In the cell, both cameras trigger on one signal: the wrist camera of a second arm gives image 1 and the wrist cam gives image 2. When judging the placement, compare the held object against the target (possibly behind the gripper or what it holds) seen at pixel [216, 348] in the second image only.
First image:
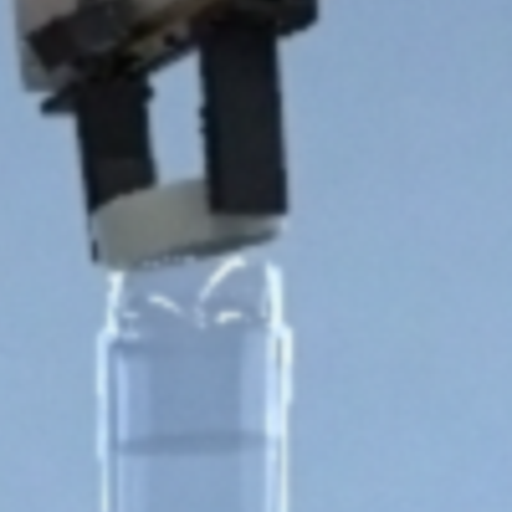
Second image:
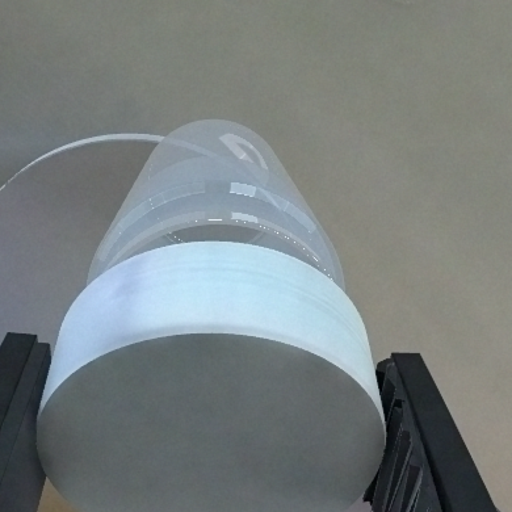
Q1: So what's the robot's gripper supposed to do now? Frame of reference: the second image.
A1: Swing the held object's rear end 15.2° to the near side, pivoting on its leading end. Shift the held object 1 mm right. Then guide it straight on.
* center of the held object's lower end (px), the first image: x=195, y=252
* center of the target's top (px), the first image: x=196, y=277
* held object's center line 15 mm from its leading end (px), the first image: x=187, y=219
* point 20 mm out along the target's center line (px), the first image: x=196, y=233
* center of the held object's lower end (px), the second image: x=212, y=370
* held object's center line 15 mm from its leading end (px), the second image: x=212, y=420
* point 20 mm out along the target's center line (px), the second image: x=218, y=391
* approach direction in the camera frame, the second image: [0.02, -0.27, 0.96]
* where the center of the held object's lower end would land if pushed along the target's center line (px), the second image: x=212, y=346
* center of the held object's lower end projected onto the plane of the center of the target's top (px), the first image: x=195, y=278

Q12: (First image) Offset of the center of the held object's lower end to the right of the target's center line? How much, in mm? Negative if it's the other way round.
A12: 0
